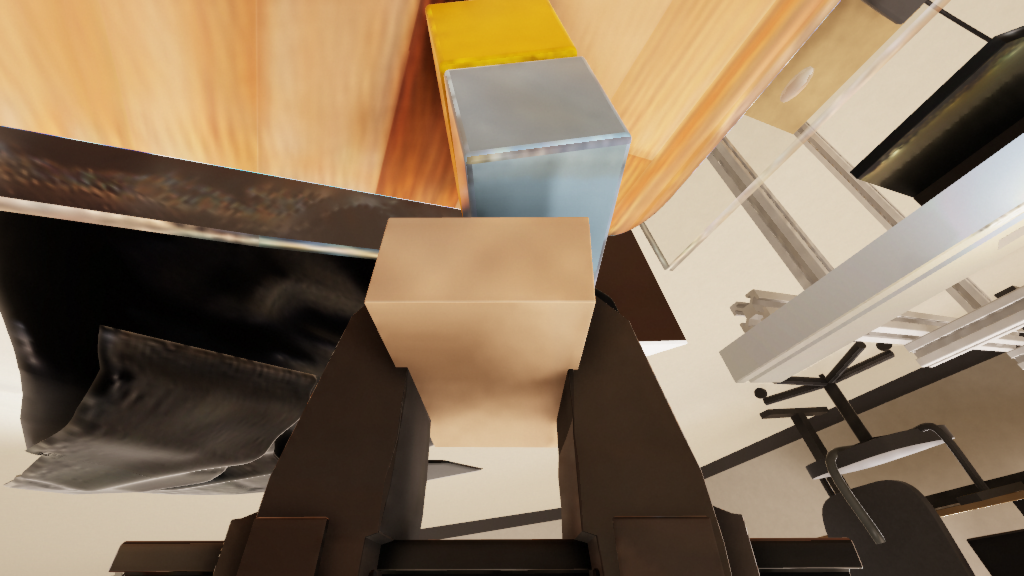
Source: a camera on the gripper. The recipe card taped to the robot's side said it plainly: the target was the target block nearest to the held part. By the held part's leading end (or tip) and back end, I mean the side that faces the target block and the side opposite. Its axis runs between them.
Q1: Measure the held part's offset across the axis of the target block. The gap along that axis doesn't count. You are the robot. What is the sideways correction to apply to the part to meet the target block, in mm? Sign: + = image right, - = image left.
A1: +12.6 mm

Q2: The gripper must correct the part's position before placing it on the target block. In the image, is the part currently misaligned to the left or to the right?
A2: To the left

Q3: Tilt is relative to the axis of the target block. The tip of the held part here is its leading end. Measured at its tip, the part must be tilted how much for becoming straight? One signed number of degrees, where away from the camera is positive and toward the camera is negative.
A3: -2°

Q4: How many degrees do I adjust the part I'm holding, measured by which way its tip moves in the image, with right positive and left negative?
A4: -12°

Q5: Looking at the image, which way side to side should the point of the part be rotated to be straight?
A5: Left
